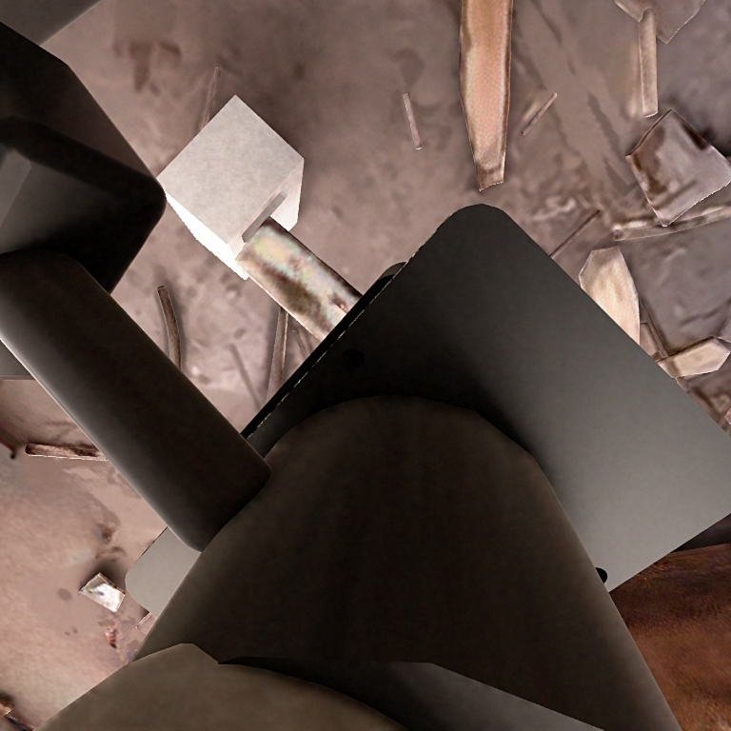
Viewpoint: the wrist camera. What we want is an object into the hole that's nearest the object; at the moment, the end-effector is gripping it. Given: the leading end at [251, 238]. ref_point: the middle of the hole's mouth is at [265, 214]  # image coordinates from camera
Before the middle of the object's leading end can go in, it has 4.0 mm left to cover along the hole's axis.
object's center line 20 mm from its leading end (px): [292, 274]
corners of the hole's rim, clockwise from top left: [288, 182], [288, 196], [244, 244], [241, 235]
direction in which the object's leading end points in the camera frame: [-0.76, -0.65, -0.09]
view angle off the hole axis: 77°
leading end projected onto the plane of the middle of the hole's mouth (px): [242, 231]

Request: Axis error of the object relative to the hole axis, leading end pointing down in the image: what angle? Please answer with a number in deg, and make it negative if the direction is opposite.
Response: 0

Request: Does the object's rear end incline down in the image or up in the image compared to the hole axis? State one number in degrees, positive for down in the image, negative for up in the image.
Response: 0

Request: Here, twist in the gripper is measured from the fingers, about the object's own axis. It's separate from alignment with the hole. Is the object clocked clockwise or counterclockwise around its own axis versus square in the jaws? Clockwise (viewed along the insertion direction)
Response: clockwise

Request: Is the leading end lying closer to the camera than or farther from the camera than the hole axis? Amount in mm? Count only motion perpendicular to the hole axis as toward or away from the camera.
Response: 11.3 mm closer

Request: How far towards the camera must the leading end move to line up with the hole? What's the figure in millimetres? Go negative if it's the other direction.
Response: -11.3

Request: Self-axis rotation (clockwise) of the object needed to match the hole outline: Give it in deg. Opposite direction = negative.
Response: 4

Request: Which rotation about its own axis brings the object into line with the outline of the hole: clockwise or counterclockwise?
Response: clockwise

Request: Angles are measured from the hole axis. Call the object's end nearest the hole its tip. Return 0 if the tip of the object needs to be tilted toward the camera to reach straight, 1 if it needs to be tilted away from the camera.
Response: 0

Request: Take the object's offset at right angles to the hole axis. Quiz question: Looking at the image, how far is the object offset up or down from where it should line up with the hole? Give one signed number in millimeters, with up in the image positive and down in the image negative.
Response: -10.6 mm

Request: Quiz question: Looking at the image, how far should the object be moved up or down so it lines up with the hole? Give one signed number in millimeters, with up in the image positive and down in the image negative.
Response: +10.6 mm

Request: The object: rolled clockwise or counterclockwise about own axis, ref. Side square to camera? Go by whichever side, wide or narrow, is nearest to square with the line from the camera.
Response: clockwise
